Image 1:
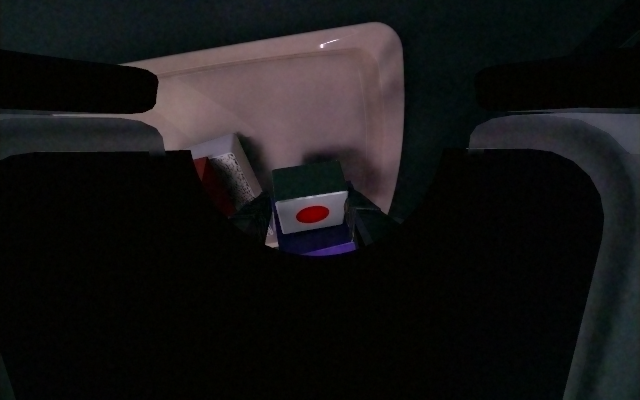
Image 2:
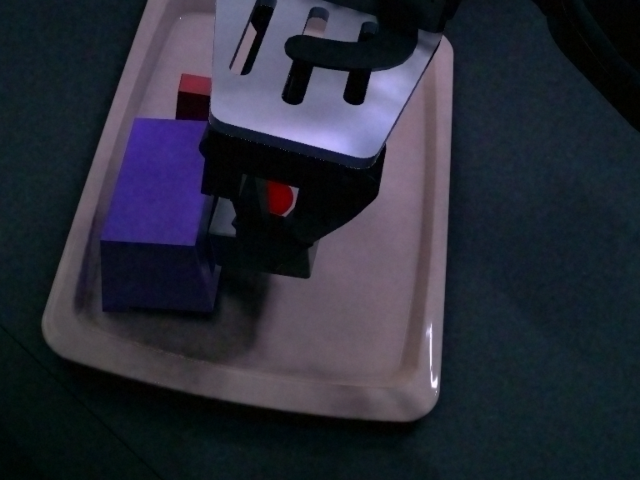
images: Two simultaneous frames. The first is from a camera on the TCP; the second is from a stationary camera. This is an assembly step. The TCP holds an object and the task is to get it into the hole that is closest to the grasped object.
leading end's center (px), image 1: (310,215)
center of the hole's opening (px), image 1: (318,215)
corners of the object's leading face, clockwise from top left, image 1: (279,206), (336,197), (343,224), (282,235)
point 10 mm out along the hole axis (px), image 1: (317,207)
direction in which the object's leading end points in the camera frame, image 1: [0.01, 0.55, 0.84]
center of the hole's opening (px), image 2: (217,220)
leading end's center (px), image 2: (222,210)
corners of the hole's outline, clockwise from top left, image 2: (221,161), (228,196), (212,279), (203,246)
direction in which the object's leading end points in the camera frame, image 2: [-0.98, -0.12, 0.14]
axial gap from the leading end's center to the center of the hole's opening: 1 mm
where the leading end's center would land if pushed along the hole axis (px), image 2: (219,209)
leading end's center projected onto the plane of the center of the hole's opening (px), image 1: (310,216)
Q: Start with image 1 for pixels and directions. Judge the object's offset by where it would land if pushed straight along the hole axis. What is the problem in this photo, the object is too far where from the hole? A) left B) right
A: A
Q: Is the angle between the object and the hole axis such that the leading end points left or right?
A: left
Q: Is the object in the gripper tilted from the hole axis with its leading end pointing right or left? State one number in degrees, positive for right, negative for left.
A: -3.9
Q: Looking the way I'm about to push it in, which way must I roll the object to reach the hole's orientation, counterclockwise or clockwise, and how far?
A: Counterclockwise, 2.2°.
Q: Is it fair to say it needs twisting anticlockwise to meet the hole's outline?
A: Yes
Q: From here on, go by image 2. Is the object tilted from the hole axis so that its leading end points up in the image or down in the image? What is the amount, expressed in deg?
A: up, 3.1°
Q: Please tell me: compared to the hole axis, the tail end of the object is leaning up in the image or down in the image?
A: down
